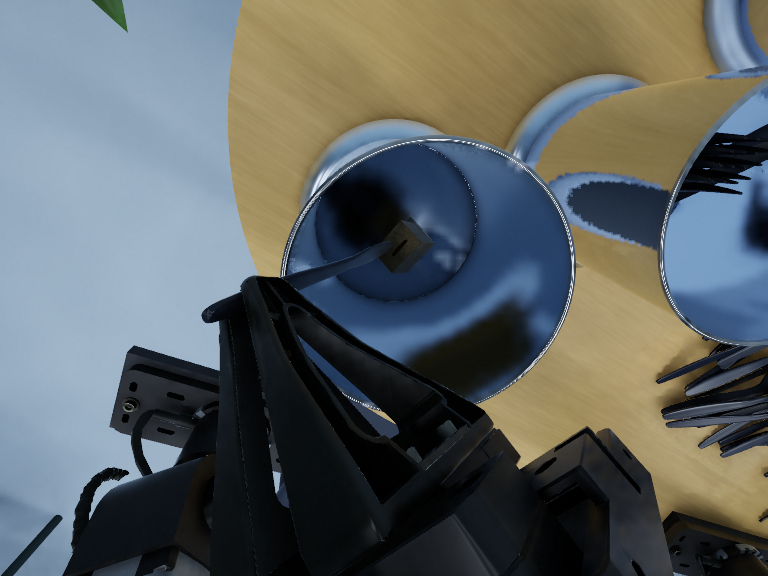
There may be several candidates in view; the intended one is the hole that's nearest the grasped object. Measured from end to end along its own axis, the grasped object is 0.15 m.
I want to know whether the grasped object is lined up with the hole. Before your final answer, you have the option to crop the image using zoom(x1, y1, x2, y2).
zoom(320, 200, 420, 300)
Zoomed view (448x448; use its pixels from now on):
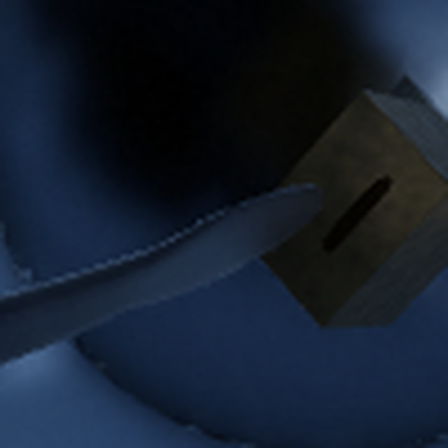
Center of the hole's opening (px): (356, 213)
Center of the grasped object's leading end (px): (310, 213)
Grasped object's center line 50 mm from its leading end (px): (168, 263)
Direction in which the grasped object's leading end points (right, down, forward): [0.33, -0.21, 0.92]
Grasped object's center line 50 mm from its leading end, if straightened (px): (114, 198)
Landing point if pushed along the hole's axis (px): (345, 215)

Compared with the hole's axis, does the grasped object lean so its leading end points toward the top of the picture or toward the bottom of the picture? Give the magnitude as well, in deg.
Up, 8°

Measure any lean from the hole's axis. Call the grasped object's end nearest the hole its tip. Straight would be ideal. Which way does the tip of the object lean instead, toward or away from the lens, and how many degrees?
Away from the lens, 8°

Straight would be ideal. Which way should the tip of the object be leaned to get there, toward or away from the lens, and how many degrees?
Toward the lens, 8°

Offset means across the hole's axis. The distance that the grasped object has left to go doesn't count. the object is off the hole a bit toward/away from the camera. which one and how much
away, 1.6 mm

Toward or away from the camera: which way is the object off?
Away from the camera
